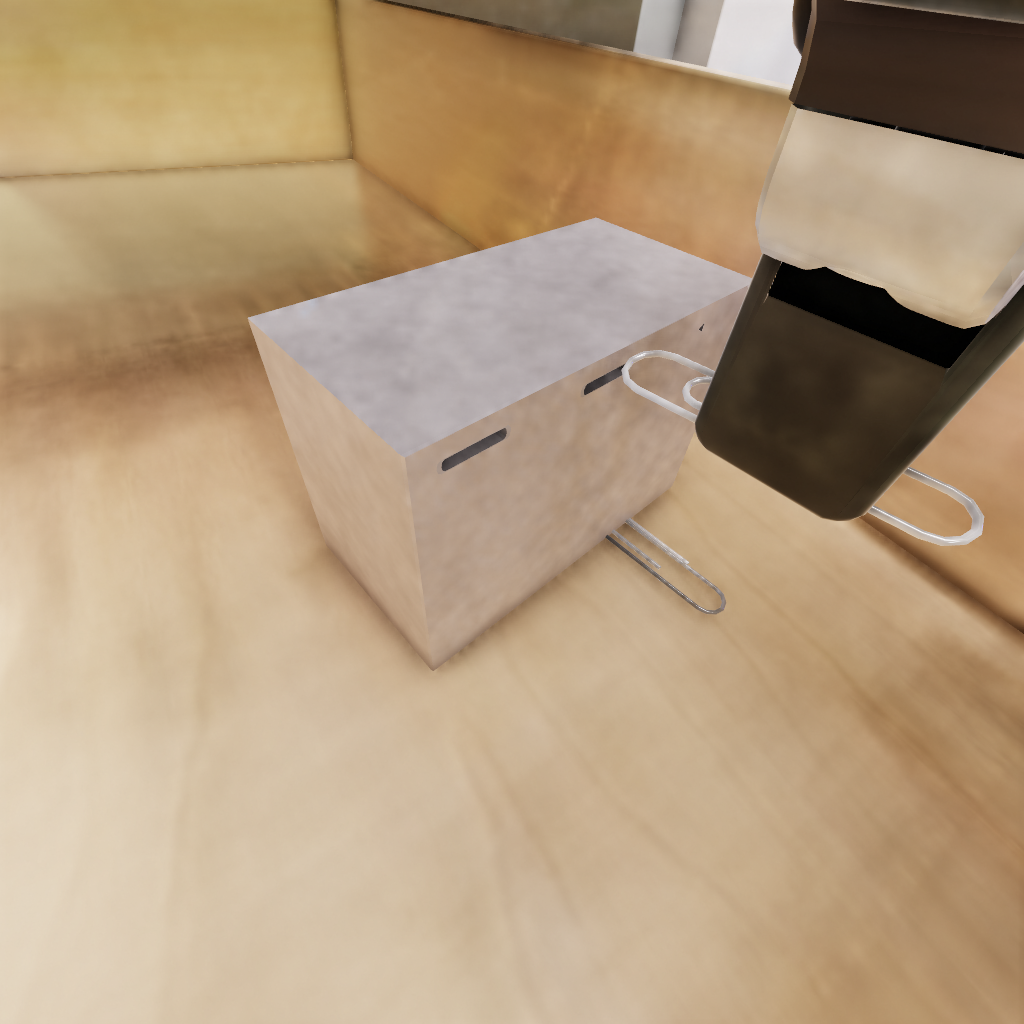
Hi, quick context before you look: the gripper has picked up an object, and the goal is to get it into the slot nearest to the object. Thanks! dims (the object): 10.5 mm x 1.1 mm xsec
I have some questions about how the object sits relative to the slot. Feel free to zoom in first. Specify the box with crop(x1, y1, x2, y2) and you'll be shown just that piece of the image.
crop(550, 230, 760, 440)
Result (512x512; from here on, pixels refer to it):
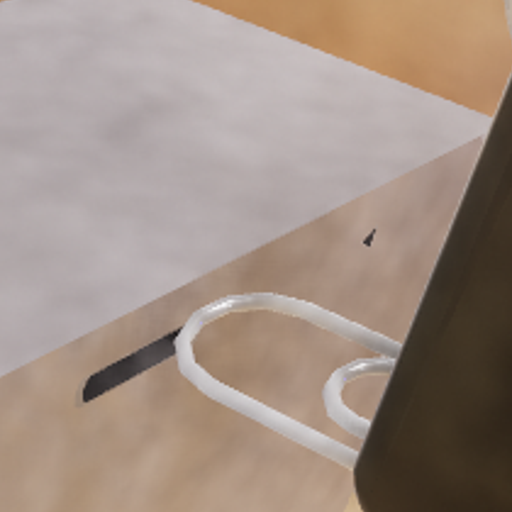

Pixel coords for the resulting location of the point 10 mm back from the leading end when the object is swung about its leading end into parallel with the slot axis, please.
(319, 385)

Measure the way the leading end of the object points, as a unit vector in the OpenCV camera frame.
[-0.69, -0.54, 0.49]

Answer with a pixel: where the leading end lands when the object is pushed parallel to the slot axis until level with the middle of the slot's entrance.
(170, 304)

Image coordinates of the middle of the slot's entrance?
(140, 361)

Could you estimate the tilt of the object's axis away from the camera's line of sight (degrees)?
62°

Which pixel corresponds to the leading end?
(191, 315)

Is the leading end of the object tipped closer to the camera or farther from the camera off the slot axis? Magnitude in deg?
Farther, 1°

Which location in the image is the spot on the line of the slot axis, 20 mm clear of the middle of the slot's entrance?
(397, 510)

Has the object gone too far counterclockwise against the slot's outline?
Yes

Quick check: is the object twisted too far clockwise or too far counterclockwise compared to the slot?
counterclockwise

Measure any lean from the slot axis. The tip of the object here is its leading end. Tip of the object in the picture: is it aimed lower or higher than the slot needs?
lower

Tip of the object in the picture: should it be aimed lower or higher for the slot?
higher

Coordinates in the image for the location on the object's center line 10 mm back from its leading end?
(322, 378)

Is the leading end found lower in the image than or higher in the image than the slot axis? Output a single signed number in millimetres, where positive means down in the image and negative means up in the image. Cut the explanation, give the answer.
-4

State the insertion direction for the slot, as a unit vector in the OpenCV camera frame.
[-0.68, -0.57, 0.47]
